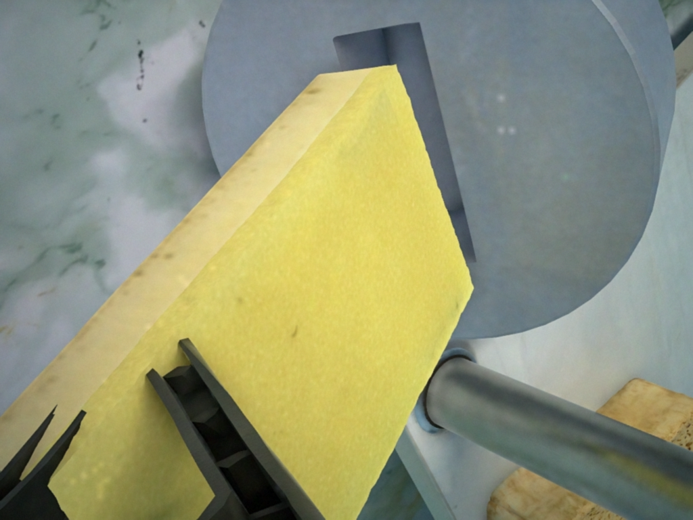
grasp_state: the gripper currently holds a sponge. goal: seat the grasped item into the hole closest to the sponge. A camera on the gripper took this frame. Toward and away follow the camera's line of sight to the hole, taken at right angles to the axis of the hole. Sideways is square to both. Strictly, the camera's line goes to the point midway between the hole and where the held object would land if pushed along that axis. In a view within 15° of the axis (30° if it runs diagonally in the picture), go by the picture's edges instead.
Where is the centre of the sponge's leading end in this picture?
(402, 185)

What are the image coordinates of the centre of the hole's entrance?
(408, 155)

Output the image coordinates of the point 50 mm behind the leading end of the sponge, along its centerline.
(305, 327)

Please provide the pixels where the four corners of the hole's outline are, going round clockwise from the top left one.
(331, 35), (420, 21), (477, 262), (397, 263)

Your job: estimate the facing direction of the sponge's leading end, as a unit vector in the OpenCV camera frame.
[0.45, -0.65, 0.60]

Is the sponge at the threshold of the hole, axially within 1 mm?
no

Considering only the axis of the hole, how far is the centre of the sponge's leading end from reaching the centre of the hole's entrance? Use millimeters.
16.4 mm

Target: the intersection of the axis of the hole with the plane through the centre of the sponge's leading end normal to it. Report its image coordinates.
(386, 185)

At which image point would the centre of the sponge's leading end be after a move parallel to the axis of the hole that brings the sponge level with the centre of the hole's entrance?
(423, 155)

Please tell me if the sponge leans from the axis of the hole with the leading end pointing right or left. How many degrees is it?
0°

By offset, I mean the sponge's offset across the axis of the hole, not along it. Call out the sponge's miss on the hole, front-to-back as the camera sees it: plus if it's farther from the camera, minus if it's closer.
-2.8 mm

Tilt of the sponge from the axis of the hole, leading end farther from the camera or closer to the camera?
closer

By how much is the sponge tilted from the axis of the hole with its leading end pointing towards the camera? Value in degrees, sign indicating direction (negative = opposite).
10

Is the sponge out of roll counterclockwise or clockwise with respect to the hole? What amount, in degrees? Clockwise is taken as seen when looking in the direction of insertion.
counterclockwise, 1°
